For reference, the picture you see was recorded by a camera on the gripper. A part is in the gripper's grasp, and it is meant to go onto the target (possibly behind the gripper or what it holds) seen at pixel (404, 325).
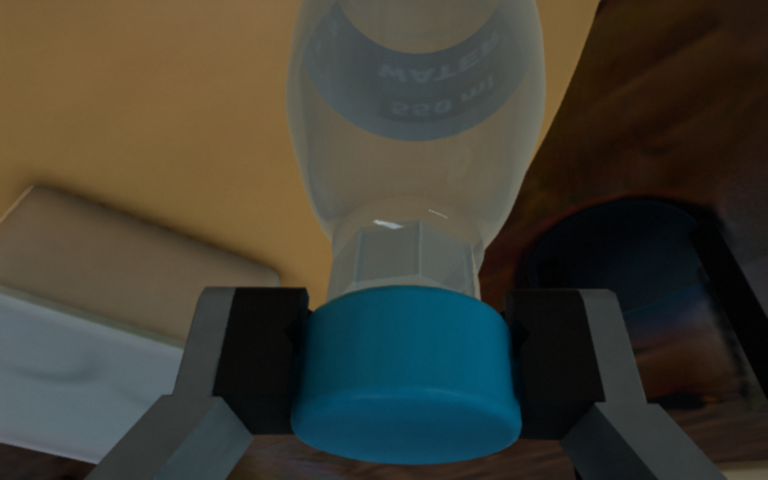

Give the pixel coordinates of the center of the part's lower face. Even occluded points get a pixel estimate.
[405, 335]

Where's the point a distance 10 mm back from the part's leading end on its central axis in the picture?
[405, 400]

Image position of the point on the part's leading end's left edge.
[303, 333]

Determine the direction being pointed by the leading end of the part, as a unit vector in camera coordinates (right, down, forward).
[0.03, -0.80, 0.60]

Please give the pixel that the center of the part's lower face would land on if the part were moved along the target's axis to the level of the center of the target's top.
[406, 317]

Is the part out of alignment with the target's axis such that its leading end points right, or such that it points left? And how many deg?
1° left

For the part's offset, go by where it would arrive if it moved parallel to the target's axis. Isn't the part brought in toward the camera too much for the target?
Yes

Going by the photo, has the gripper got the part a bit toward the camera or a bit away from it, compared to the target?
A bit toward the camera, 2 mm.

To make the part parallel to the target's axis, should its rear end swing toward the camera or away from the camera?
Toward
